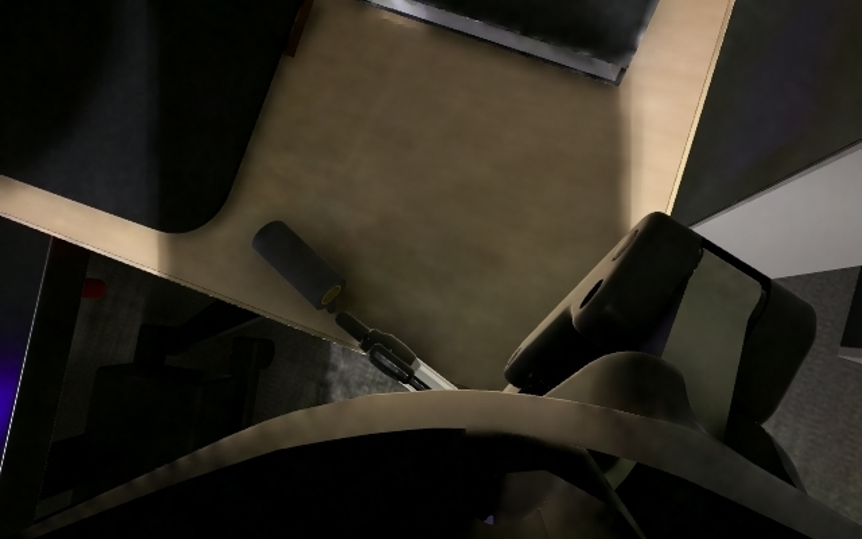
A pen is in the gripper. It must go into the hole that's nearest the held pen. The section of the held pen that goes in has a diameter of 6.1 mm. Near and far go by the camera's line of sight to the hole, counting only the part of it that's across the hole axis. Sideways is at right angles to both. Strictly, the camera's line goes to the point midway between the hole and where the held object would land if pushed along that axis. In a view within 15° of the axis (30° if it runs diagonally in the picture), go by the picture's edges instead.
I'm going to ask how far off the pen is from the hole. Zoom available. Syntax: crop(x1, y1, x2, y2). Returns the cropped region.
crop(250, 270, 390, 410)
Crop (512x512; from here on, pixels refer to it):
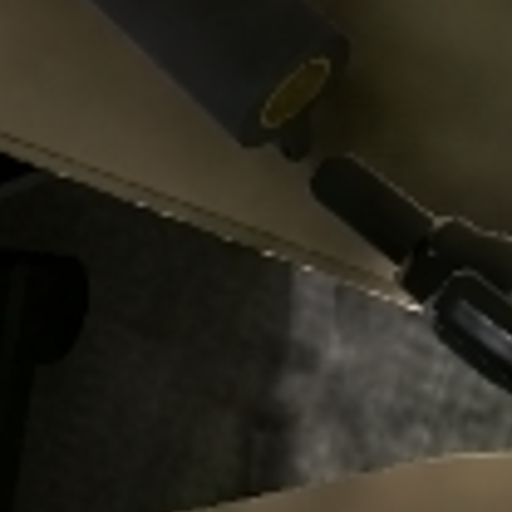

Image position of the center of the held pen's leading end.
[320, 167]

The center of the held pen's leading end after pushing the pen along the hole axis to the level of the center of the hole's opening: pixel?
[274, 124]

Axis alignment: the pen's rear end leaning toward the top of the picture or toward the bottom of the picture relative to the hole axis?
up

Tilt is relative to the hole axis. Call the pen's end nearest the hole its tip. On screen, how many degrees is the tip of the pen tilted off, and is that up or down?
6°, down

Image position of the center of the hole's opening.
[296, 92]

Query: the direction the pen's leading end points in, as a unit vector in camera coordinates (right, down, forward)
[-0.80, -0.59, 0.08]

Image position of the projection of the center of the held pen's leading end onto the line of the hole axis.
[342, 136]

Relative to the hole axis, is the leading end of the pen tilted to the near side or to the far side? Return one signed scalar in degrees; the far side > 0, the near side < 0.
-6

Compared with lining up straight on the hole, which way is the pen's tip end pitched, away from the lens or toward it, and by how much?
Toward the lens, 6°

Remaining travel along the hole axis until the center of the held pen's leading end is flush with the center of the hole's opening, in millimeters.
6.8 mm
